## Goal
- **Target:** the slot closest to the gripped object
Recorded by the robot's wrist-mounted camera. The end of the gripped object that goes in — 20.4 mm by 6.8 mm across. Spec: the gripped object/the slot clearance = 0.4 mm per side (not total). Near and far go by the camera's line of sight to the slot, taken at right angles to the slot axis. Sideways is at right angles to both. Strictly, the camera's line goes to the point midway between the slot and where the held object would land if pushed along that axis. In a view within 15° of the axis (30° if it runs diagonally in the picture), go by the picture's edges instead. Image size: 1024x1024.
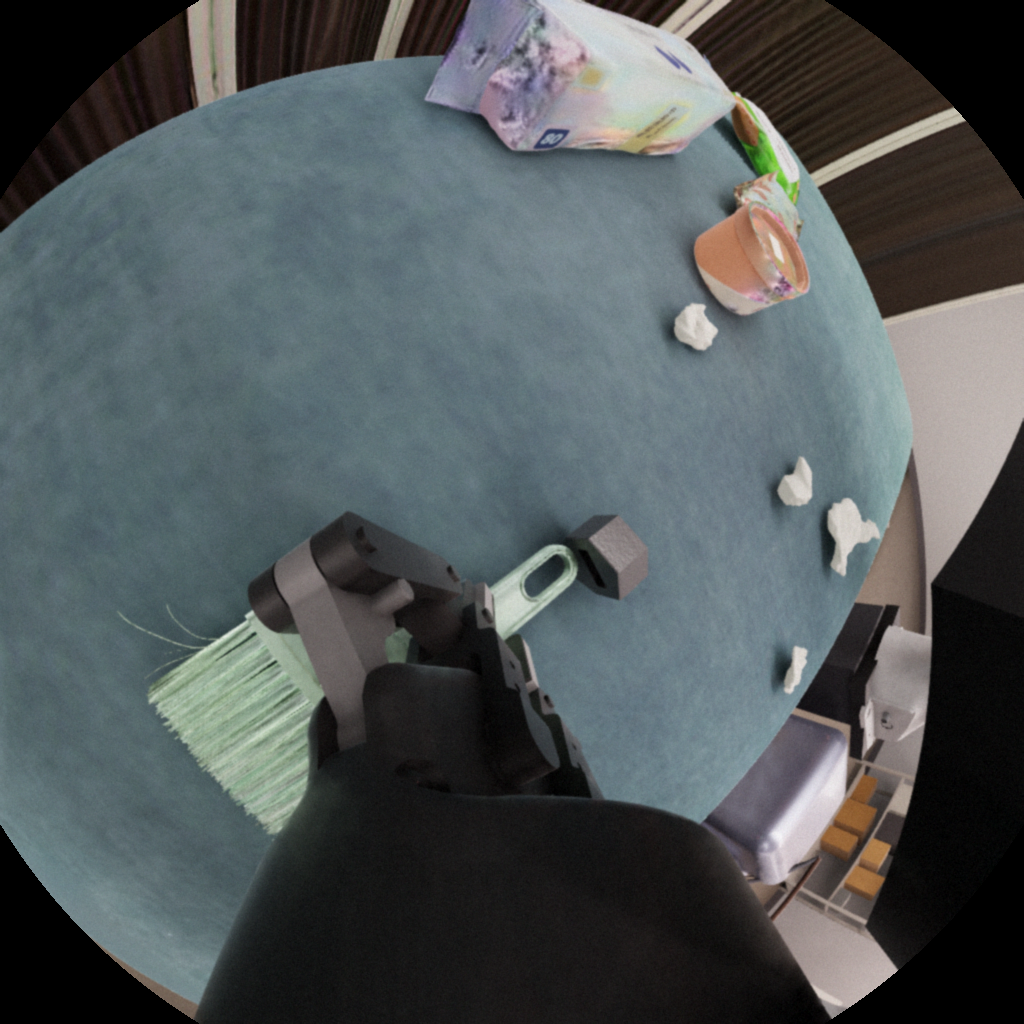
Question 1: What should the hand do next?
Turn the gripped object 2° clockwise, as seen from its back end. Move the gripped object 11.2 mm toward the bottom of the picture and 4.5 mm nearer to the camera. Then push it straight in.
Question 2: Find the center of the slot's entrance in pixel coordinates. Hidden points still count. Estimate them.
x=592, y=568
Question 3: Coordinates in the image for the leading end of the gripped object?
x=571, y=554
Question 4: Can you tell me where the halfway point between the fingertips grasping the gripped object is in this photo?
x=484, y=632
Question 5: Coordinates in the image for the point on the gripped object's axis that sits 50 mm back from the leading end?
x=486, y=621
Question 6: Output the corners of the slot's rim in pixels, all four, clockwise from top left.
x=577, y=549, x=586, y=550, x=606, y=588, x=597, y=586
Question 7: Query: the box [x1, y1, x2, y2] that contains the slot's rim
[577, 549, 606, 588]
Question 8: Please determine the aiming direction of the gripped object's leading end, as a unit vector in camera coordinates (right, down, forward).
[0.76, -0.54, 0.36]
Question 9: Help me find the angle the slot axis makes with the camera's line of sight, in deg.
66°
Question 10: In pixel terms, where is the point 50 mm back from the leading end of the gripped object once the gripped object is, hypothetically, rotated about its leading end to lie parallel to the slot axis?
x=484, y=619
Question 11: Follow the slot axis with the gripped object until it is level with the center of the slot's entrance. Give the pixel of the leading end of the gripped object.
x=574, y=552
